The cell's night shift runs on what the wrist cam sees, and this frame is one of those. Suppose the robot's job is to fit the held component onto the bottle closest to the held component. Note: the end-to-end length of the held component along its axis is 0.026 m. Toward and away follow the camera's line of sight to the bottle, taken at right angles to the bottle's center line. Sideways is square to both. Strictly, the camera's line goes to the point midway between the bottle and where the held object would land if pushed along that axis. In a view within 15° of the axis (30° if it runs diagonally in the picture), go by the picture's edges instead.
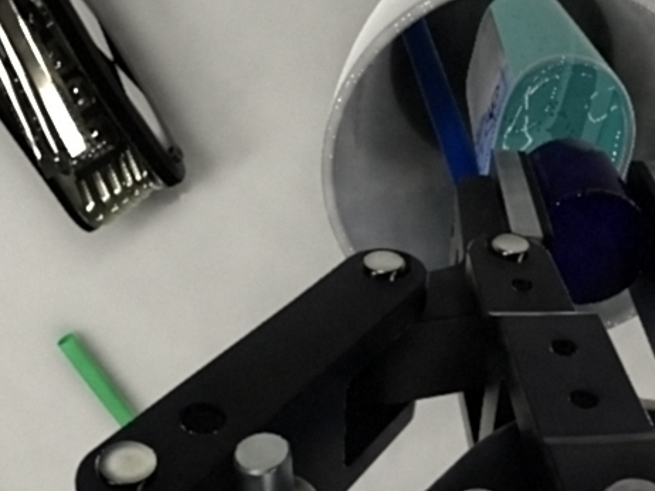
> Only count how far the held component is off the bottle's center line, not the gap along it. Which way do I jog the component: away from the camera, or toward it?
away
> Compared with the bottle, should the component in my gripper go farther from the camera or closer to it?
It should go farther from the camera.
